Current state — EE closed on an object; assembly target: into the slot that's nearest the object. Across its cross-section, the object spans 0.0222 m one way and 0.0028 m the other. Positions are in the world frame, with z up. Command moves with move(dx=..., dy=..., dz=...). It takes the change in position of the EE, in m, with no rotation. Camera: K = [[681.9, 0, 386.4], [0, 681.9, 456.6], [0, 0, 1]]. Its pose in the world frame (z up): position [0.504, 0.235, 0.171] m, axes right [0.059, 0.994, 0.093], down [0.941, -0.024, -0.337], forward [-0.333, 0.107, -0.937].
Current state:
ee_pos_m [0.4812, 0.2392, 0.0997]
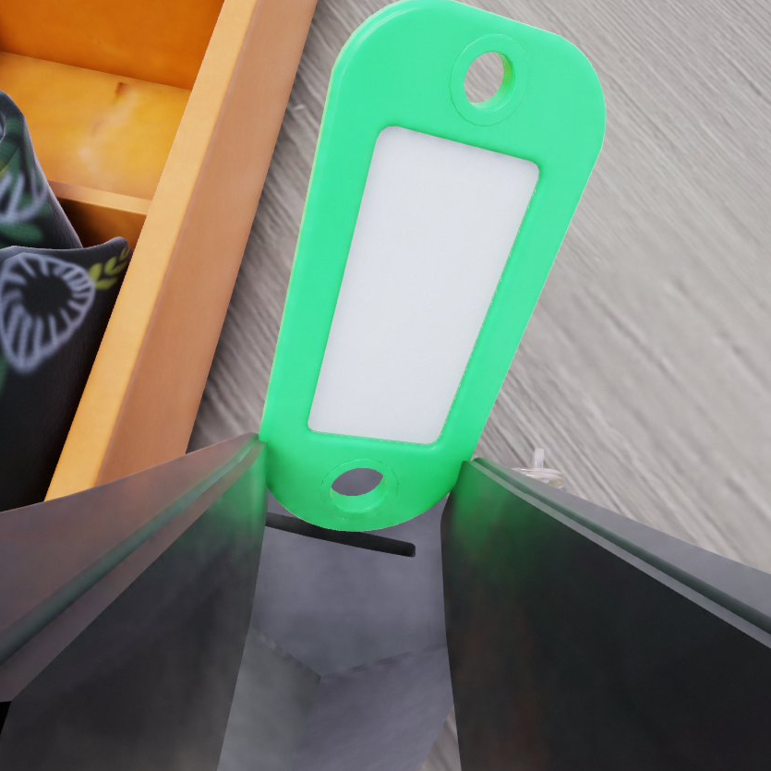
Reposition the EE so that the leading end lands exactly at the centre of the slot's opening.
move(dx=-0.0038, dy=0.0001, dz=-0.0211)
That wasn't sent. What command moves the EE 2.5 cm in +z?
move(dx=0.0000, dy=0.0000, dz=0.0250)
